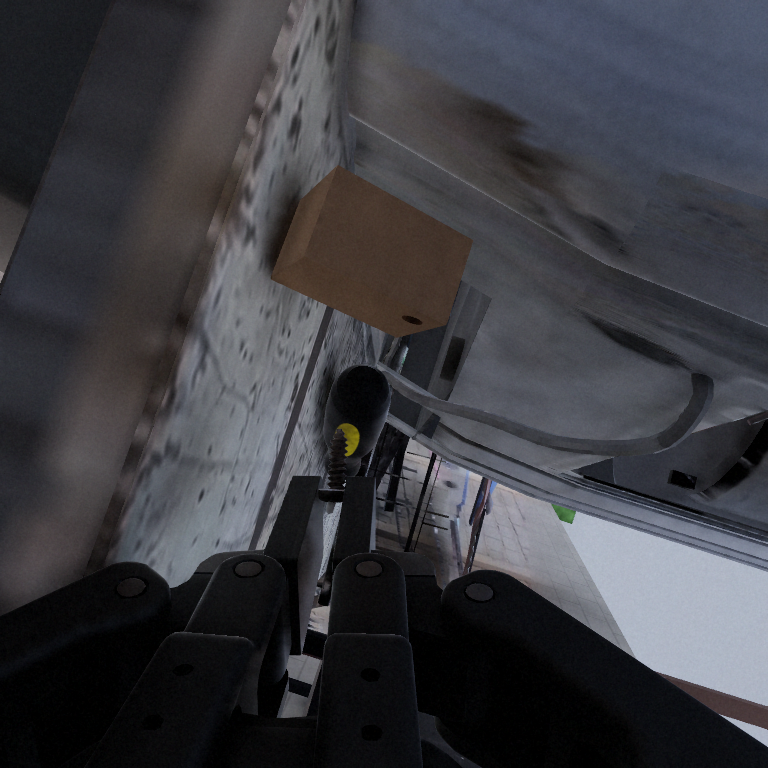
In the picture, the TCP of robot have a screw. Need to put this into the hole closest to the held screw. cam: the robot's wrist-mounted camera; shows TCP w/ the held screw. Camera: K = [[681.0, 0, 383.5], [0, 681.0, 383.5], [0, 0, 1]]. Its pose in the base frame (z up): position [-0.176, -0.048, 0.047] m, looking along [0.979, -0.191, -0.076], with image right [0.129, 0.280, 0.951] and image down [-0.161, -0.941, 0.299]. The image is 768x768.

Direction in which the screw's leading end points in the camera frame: [0.05, -0.98, 0.18]
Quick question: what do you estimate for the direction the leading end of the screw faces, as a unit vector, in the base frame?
[0.34, 0.90, -0.26]
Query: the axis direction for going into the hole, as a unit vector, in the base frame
[0.39, 0.92, 0.00]
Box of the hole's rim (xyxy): [401, 315, 422, 324]
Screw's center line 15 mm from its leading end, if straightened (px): [318, 491]
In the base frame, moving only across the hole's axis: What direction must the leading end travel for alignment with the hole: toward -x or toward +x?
-x
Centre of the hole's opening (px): [412, 320]
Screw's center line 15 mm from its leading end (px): [335, 494]
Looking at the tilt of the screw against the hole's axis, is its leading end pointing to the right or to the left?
Left
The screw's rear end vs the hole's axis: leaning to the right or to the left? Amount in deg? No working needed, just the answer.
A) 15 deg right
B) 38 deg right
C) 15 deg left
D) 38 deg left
A
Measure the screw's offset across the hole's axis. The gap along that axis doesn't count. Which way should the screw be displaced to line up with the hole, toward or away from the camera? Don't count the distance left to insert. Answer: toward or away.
toward
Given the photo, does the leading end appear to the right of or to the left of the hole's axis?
Left
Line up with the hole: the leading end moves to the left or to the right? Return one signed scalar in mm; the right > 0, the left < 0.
8.1
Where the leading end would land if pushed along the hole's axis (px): [379, 312]
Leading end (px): [339, 428]
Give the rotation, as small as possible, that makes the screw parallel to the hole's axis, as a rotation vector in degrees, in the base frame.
[14, -6, -2]
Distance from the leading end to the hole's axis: 8.4 mm
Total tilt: 15 deg
